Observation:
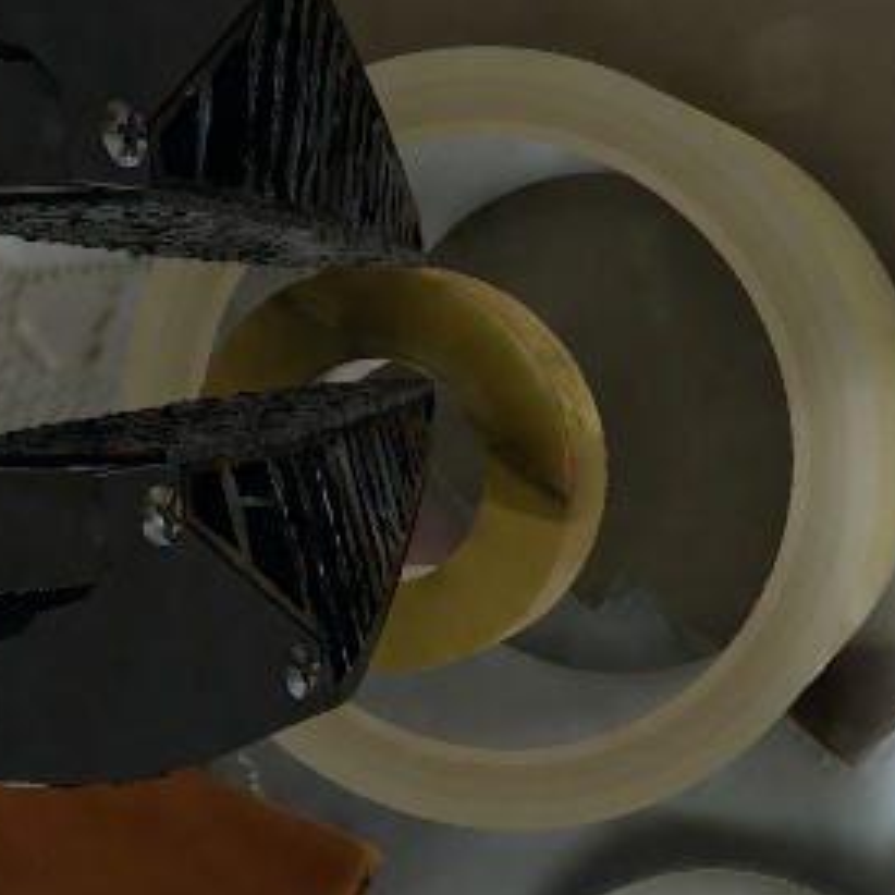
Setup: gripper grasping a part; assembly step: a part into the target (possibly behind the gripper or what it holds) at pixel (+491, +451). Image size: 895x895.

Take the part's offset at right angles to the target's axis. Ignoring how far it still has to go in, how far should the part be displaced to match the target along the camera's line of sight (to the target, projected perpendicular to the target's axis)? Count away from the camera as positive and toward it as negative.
-7 mm
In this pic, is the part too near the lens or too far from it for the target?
Too far
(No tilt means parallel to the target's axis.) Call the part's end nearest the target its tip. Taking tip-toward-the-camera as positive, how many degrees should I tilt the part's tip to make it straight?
-3 degrees
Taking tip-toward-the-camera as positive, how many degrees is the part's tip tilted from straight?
3 degrees
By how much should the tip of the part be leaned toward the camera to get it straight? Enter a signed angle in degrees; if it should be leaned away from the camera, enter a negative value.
-3°
